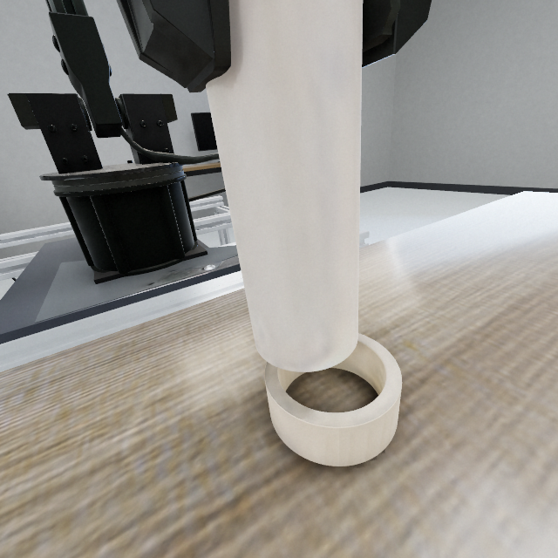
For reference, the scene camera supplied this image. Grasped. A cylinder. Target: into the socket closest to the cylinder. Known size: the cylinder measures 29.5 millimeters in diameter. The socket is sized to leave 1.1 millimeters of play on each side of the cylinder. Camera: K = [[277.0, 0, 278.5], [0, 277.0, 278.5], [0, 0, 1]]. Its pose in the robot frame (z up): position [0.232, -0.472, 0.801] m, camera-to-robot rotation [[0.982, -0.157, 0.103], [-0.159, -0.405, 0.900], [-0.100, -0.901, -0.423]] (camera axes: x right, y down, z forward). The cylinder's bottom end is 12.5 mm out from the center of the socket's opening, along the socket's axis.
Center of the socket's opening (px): [330, 366]
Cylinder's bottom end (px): [305, 335]
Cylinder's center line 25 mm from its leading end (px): [298, 255]
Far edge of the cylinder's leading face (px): [305, 307]
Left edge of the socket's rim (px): [277, 367]
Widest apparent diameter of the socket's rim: 108 px
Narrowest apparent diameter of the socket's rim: 76 px
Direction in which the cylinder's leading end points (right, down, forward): [0.11, 0.89, 0.44]
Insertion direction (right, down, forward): [0.10, 0.90, 0.42]
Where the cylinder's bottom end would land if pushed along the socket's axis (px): [307, 368]
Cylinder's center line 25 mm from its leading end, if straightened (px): [299, 255]
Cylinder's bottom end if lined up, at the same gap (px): [329, 333]
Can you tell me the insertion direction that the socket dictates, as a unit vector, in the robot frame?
[0.00, 0.00, -1.00]
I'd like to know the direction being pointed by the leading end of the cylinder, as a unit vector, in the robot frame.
[0.02, 0.02, -1.00]
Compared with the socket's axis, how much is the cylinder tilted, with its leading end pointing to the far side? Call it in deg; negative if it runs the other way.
1
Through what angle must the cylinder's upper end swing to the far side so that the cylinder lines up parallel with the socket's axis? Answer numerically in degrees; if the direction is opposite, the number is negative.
1
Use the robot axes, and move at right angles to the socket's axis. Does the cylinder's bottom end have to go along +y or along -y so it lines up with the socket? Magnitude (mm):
1 mm -y
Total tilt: 1°
